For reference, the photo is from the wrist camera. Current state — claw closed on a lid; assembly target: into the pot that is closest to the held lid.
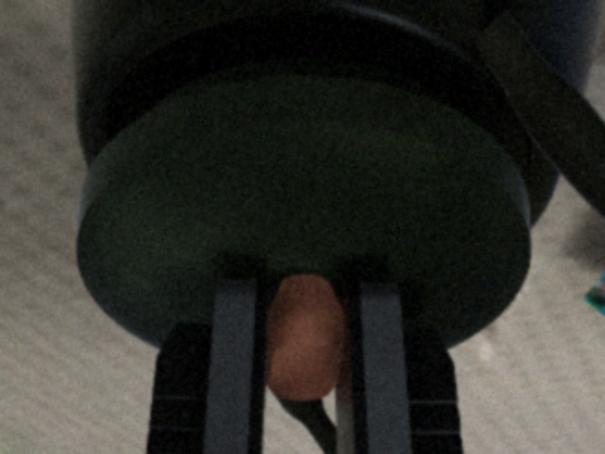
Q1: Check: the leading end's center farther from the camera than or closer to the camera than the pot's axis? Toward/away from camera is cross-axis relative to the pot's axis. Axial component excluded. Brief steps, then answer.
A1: Leading end at (304, 196), pot at (314, 186)
Gap along the axis ≈ 5.4 mm
Pushed straight in, it lands at (307, 169)
Its miss has a component of 16.1 px closer to the camera
Scale that way ≈ 4.06 px/mm
Offset = 16.1 / 4.06 = 4.0 mm
So: Closer

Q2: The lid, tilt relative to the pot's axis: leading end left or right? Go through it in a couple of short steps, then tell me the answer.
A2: Leading end at (304, 196)
30 mm back along its center line: (304, 368)
If it were straight, that would be at (283, 367)
The difference has a component of 21.0 px right
At about 7.22 px/mm, that's 21.0 / 7.22 = 2.9 mm
Its back end leans asin(2.9 / 30) = 6° that way, so its leading end points left
So: Left

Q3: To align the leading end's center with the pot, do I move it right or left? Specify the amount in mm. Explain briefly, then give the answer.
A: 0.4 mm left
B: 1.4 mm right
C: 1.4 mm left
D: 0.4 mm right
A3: Leading end at (304, 196), pot at (314, 186)
Gap along the axis ≈ 5.4 mm
Pushed straight in, it lands at (307, 169)
Its miss has a component of 8.8 px left
Scale that way ≈ 6.29 px/mm
Offset = 8.8 / 6.29 = 1.4 mm
So: B
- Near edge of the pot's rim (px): (336, 14)
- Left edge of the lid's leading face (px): (120, 188)
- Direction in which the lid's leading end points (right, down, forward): [-0.01, -0.88, 0.48]
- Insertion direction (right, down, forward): [0.09, -0.87, 0.48]
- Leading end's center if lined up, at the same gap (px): (311, 213)
